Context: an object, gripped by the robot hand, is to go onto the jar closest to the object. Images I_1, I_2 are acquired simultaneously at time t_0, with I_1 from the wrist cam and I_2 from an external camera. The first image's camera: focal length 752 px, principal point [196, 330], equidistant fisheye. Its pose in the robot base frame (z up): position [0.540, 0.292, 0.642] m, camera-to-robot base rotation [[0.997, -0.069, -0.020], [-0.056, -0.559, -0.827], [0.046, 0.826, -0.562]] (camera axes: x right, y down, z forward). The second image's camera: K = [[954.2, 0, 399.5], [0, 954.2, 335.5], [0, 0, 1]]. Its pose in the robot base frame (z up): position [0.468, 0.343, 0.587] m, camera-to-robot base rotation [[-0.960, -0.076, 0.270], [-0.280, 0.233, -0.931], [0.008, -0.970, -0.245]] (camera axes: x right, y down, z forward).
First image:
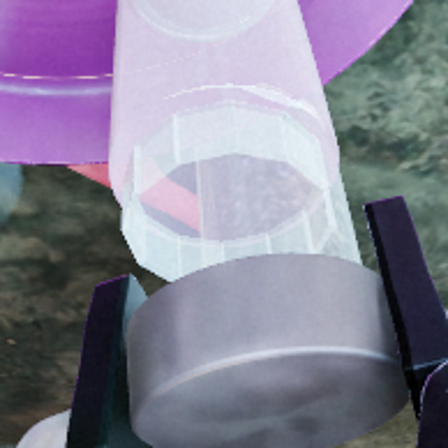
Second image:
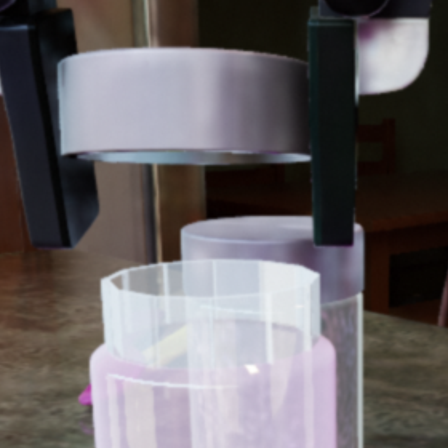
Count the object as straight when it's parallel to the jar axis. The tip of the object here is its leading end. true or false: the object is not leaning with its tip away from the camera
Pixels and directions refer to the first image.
true

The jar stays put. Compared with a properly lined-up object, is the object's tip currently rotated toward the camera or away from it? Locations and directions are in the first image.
The tip is rotated 6.3° toward the camera.

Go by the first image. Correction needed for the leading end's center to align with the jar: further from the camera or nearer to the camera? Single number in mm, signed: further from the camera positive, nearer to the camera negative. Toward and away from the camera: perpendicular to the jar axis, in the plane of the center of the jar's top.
-2

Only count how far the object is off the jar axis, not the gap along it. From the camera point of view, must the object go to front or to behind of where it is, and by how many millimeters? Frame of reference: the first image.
To front, 2 mm

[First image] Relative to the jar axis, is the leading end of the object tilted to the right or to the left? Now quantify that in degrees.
2.2° left

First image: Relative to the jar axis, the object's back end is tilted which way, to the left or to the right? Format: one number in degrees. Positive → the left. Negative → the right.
-2.2

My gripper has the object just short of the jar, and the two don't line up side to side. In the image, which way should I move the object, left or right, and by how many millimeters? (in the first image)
Left, 3 mm
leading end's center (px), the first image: [261, 328]
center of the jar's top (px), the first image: [230, 227]
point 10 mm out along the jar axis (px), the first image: [235, 272]
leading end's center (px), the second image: [194, 158]
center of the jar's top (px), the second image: [212, 277]
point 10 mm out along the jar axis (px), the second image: [209, 219]
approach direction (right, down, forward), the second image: [-0.01, 0.97, 0.24]
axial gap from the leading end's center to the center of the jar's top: 20 mm
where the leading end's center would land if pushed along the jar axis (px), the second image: [199, 273]
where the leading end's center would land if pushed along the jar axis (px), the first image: [250, 233]

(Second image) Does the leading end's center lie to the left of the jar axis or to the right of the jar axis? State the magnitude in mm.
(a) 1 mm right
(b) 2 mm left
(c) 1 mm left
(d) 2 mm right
b

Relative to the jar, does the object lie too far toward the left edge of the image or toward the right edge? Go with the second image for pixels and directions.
It lies too far toward the left edge.
